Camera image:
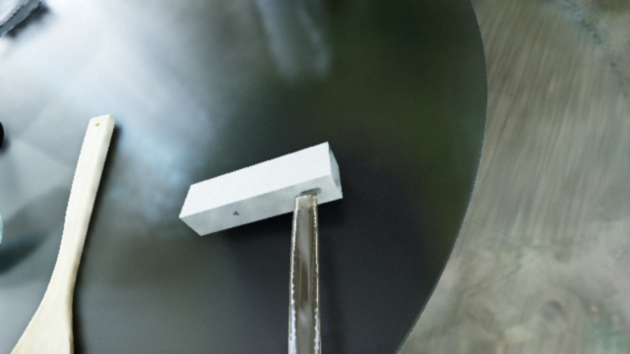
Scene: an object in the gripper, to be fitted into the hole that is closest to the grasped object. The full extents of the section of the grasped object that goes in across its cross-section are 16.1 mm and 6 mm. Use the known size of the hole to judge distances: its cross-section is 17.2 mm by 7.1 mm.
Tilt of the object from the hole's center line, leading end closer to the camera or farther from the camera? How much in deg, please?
6° farther
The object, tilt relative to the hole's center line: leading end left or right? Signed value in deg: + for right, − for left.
+1
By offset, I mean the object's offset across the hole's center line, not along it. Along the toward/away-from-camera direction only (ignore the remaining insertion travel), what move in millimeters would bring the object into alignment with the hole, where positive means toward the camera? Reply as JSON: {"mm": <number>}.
{"mm": -2.4}
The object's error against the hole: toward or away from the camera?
Toward
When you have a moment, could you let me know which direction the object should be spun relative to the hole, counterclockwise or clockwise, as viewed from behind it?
Counterclockwise
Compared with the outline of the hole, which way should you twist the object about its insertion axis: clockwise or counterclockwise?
Twist it counterclockwise.
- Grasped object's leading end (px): (305, 195)
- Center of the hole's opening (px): (310, 192)
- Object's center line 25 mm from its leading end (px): (305, 222)
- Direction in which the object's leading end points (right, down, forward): [-0.02, -0.62, 0.78]
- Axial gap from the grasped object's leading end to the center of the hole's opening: 4.7 mm
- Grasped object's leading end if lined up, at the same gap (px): (310, 197)
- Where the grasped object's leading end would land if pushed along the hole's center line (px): (305, 190)
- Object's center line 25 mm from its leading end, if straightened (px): (306, 225)
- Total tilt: 6°
